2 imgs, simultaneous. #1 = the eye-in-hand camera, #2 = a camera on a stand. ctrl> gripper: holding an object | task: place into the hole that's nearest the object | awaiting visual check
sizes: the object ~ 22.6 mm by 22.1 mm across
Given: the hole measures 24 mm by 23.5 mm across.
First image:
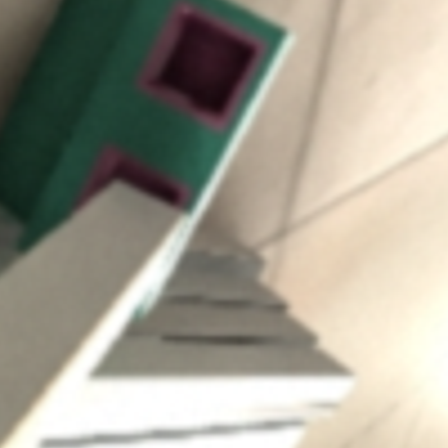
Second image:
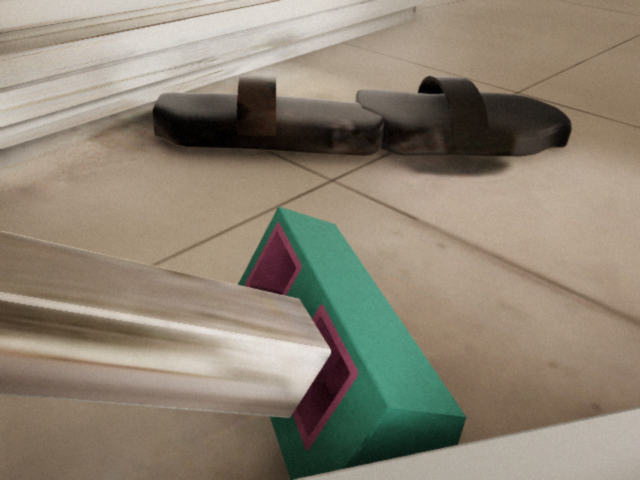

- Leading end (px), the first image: (135, 230)
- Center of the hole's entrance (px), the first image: (127, 208)
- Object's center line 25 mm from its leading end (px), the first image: (115, 252)
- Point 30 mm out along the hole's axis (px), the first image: (101, 224)
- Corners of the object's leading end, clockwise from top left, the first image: (115, 178), (188, 213), (155, 281), (85, 246)
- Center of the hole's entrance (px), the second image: (314, 374)
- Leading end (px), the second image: (293, 356)
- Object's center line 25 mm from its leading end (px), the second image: (208, 343)
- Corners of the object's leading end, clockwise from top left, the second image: (298, 297), (332, 351), (288, 419), (261, 360)
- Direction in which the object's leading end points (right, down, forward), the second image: [0.78, 0.24, 0.57]
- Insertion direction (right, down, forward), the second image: [0.83, 0.24, 0.51]
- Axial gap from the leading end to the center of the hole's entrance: 10.8 mm
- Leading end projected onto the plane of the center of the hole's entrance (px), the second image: (327, 362)
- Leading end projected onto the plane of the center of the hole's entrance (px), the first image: (144, 224)

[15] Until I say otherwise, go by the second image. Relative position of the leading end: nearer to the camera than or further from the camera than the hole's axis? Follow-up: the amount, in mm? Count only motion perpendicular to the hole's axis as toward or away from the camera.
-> 5.5 mm nearer

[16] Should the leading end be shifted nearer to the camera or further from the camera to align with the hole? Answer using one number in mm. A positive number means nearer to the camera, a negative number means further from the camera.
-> -5.5

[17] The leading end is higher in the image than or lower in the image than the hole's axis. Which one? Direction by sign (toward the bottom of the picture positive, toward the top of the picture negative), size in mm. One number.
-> -3.9

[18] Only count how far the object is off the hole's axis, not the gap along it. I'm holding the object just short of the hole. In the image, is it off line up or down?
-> up

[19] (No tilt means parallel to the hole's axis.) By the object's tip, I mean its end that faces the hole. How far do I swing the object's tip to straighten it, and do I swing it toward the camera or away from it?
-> 4°, toward the camera

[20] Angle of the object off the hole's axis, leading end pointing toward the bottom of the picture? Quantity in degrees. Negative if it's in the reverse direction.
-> 0
